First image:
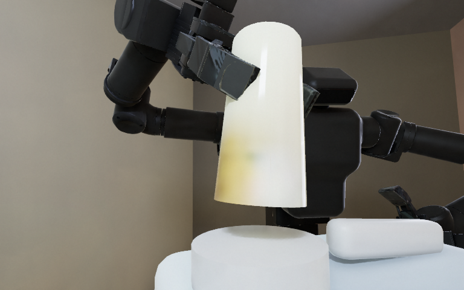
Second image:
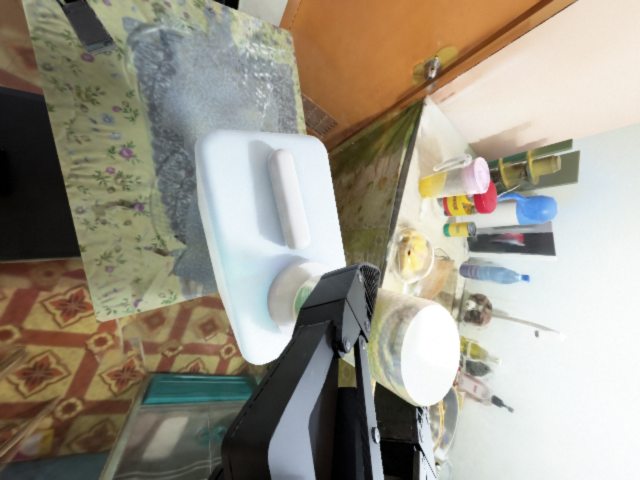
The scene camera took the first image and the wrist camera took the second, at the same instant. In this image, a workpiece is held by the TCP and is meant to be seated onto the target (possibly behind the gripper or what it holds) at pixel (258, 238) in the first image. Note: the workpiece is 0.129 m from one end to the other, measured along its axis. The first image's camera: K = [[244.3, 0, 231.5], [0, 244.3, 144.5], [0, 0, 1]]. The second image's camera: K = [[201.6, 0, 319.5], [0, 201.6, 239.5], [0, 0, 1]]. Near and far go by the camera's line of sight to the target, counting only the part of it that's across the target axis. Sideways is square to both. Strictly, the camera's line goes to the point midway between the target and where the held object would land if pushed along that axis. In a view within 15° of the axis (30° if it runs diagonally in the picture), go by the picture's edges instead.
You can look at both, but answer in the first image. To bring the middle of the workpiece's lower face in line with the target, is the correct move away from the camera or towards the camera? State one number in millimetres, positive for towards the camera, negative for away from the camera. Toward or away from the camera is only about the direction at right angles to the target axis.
1.9

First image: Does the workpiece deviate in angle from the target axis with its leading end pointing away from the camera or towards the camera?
towards

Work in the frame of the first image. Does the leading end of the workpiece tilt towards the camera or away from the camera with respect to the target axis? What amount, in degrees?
4° towards
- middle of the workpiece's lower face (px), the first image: (259, 201)
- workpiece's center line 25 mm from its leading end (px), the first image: (261, 168)
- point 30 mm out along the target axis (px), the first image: (257, 196)
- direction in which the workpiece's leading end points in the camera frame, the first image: [-0.06, 0.99, -0.15]
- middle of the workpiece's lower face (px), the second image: (321, 305)
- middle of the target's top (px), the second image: (312, 301)
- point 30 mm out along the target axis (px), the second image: (325, 308)
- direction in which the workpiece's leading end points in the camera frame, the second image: [-0.47, 0.08, 0.88]
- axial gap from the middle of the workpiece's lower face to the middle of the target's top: 25.7 mm
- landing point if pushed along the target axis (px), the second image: (310, 299)
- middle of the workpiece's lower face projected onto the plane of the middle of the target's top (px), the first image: (260, 237)

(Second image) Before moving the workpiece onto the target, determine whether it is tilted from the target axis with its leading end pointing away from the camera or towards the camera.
away

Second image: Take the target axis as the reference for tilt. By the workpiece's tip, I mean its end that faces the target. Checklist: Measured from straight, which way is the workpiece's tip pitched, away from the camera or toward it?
The tip is pitched 5° away from the camera.
